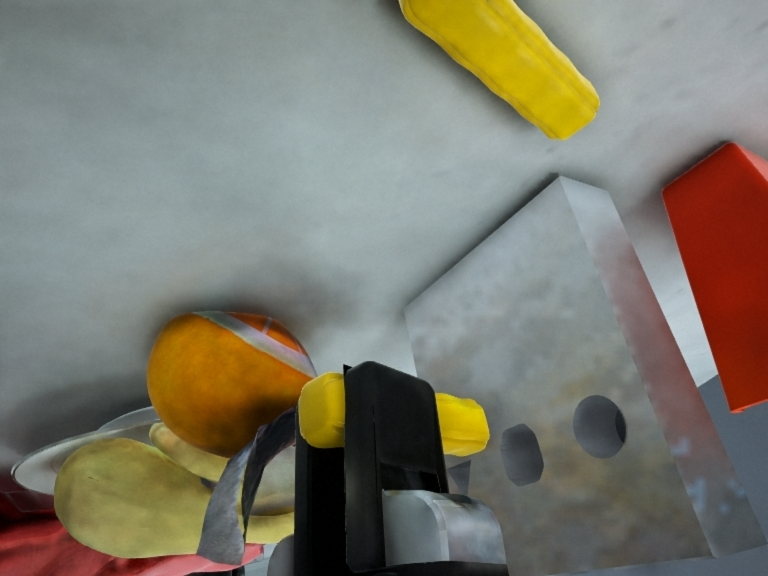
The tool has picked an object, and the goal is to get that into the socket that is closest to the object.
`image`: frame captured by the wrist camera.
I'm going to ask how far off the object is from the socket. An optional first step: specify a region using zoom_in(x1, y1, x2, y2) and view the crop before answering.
zoom_in(350, 310, 570, 530)
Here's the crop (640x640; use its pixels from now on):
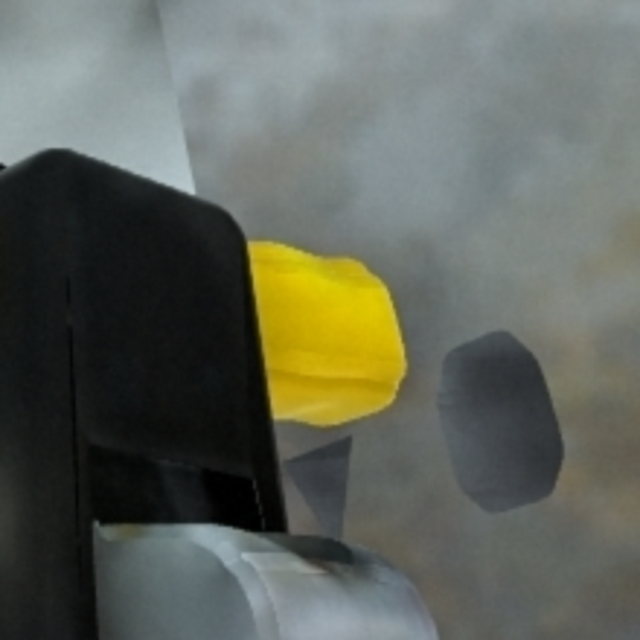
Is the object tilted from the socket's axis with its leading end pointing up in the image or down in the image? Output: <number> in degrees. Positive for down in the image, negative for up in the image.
5
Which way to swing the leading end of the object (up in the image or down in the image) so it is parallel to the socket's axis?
Up
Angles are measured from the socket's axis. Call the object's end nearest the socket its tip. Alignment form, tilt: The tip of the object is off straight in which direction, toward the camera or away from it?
The tip is off straight by 15° away from the camera.
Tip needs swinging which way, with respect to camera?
Toward the camera.
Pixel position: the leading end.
[352, 343]
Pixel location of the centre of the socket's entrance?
[496, 421]
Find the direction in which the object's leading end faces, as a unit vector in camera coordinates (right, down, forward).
[0.69, 0.26, 0.68]
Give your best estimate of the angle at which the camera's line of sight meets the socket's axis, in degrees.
45 degrees
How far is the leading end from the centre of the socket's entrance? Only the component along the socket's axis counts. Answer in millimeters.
17 mm
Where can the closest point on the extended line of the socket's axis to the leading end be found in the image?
[355, 430]
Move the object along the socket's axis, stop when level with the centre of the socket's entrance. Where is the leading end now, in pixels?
[492, 340]
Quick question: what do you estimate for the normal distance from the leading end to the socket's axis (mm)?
7 mm
